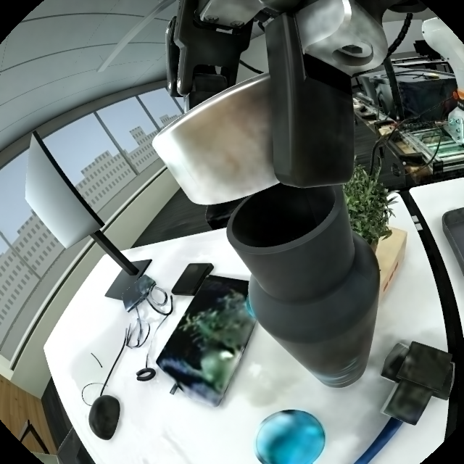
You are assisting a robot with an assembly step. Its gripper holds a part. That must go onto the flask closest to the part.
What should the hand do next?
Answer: Shift the part 1 mm left and 2 mm to the near side. Then guide it straight on.
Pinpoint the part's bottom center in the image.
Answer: [259, 156]
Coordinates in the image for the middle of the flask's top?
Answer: [280, 205]
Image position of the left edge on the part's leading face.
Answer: [191, 191]
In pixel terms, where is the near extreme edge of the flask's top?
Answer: [298, 245]
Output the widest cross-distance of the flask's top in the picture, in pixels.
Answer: 126 px
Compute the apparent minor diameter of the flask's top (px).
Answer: 69 px
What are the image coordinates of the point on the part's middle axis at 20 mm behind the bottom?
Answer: [231, 104]
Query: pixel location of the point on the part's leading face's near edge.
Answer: [275, 186]
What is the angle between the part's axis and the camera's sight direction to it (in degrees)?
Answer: 74 deg
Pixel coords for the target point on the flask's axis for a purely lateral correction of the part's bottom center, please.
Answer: [257, 158]
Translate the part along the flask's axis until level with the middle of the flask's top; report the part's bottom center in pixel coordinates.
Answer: [281, 201]
